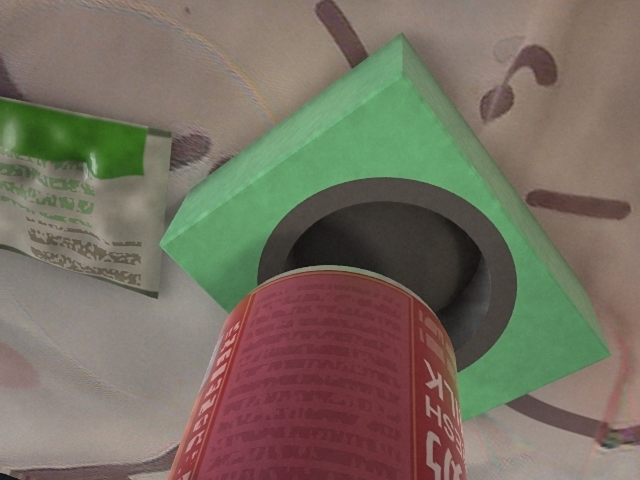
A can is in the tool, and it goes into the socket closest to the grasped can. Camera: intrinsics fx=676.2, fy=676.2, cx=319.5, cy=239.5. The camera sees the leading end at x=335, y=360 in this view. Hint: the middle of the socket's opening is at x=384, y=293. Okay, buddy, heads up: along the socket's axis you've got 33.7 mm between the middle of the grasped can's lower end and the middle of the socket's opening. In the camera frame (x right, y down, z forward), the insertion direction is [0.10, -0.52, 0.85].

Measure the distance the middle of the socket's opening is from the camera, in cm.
21.5 cm

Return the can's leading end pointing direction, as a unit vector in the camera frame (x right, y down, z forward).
[0.10, -0.51, 0.85]

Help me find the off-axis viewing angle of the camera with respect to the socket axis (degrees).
36°

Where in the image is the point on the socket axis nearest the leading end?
x=381, y=365

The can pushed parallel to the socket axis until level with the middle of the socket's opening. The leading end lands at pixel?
x=344, y=288

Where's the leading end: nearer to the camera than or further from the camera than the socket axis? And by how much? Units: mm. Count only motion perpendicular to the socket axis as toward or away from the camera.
Nearer, 1 mm

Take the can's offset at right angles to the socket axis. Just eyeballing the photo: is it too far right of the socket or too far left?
It's too far left.

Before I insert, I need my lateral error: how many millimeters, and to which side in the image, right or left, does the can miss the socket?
13 mm, left
